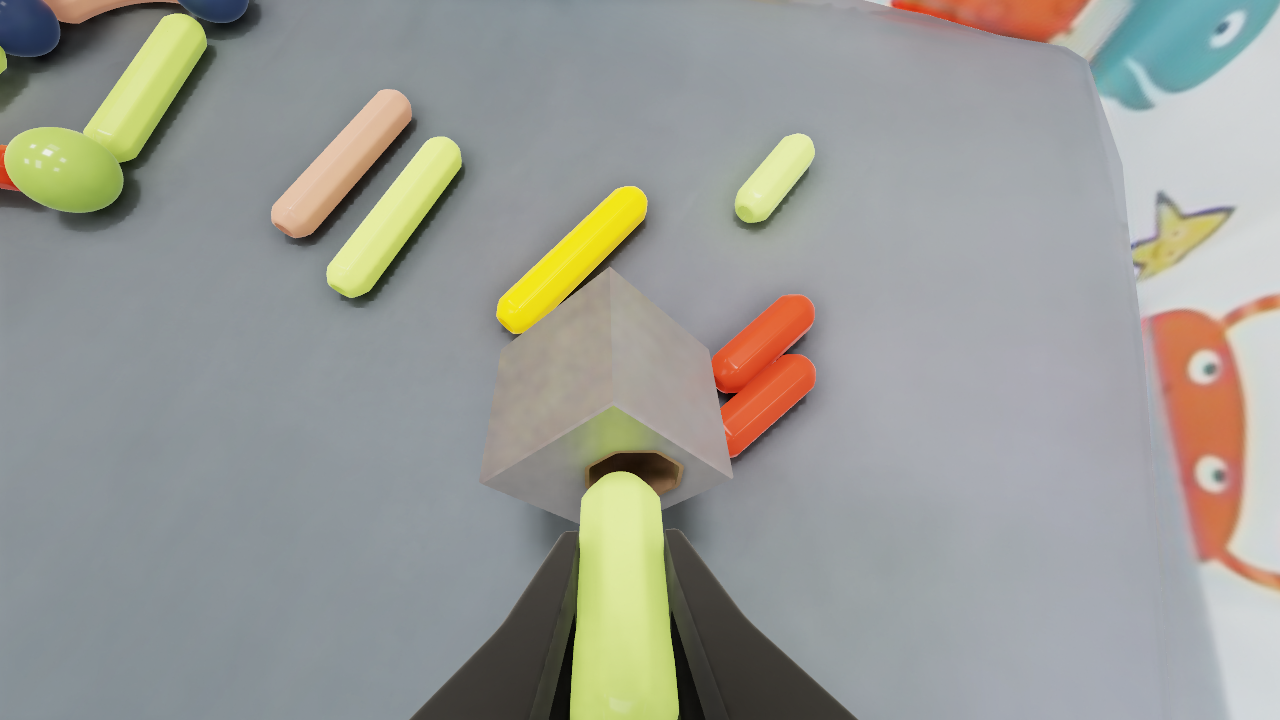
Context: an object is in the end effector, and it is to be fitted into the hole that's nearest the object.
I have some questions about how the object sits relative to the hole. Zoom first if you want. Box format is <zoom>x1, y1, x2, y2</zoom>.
<zoom>490, 330, 880, 720</zoom>
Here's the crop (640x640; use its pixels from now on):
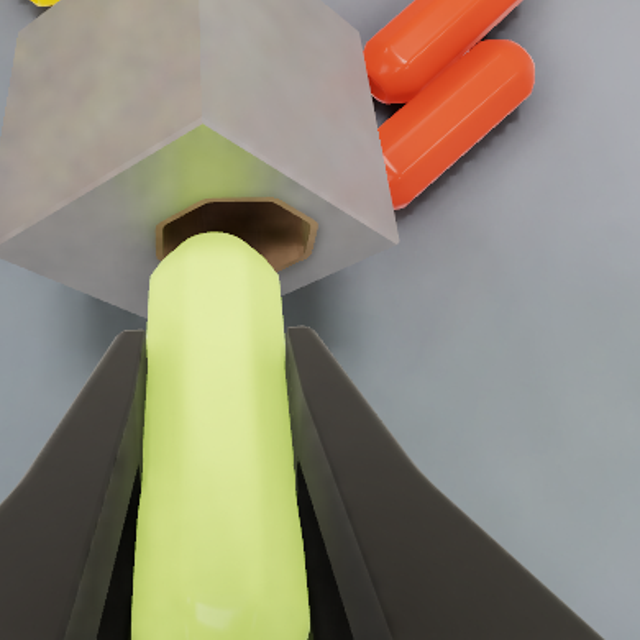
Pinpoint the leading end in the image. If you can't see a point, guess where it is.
[213, 256]
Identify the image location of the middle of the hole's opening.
[235, 241]
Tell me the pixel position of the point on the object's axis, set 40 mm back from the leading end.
[218, 550]
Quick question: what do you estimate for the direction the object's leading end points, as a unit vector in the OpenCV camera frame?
[-0.04, -0.61, 0.79]
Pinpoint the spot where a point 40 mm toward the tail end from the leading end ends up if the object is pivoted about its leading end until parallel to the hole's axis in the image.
[223, 572]
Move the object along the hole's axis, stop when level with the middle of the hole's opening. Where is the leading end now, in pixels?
[213, 247]
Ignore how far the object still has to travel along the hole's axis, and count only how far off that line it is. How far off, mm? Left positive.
3 mm
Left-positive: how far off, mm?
3 mm
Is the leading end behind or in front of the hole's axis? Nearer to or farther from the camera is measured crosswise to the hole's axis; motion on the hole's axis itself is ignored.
Behind
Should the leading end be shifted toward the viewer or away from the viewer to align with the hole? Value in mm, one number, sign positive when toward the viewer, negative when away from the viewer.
2
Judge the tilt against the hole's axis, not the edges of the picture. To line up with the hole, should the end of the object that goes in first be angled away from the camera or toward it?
toward
